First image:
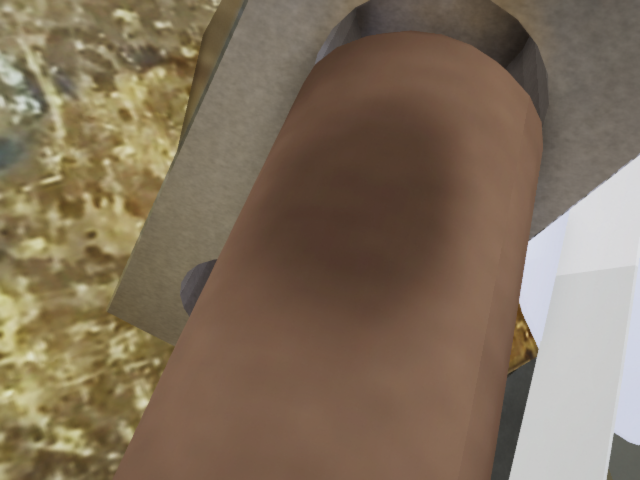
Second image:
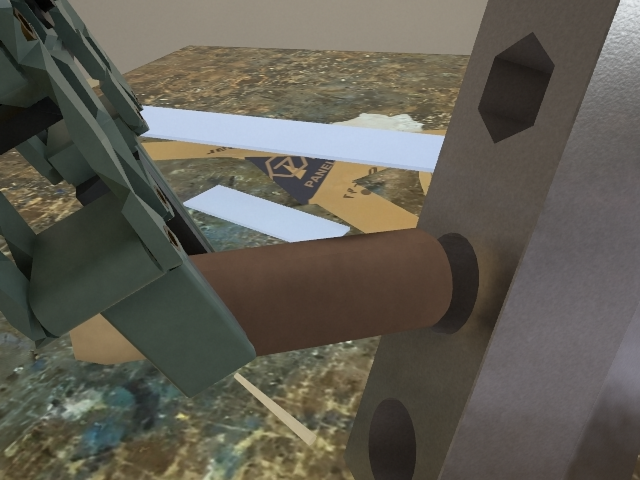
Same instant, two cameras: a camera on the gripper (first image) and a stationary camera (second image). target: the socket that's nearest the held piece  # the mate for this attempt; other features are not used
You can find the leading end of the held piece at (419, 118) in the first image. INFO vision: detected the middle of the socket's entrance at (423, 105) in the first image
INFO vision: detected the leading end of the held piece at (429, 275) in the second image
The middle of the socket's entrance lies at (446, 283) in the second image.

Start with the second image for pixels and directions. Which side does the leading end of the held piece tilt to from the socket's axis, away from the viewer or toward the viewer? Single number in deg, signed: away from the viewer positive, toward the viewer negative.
-3
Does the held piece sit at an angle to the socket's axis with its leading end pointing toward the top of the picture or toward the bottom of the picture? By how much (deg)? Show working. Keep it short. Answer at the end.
Leading end at (429, 275)
50 mm back along its center line: (295, 295)
If it were straight, that would be at (298, 258)
The difference has a component of 37.9 px toward the bottom of the picture
At about 3.09 px/mm, that's 37.9 / 3.09 = 12.3 mm
Its back end leans asin(12.3 / 50) = 14° that way, so its leading end points toward the top of the picture
Answer: 14 deg up
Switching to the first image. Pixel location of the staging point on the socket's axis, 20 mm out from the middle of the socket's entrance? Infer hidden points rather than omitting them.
(407, 181)
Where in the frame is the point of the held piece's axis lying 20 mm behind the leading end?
(385, 226)
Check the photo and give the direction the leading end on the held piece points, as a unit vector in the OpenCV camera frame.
[0.31, -0.81, 0.51]
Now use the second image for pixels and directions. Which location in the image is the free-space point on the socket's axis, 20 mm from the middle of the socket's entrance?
(397, 277)
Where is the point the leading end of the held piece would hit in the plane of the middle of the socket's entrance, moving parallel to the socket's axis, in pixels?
(446, 278)
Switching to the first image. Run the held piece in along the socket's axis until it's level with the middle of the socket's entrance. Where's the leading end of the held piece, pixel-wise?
(424, 94)
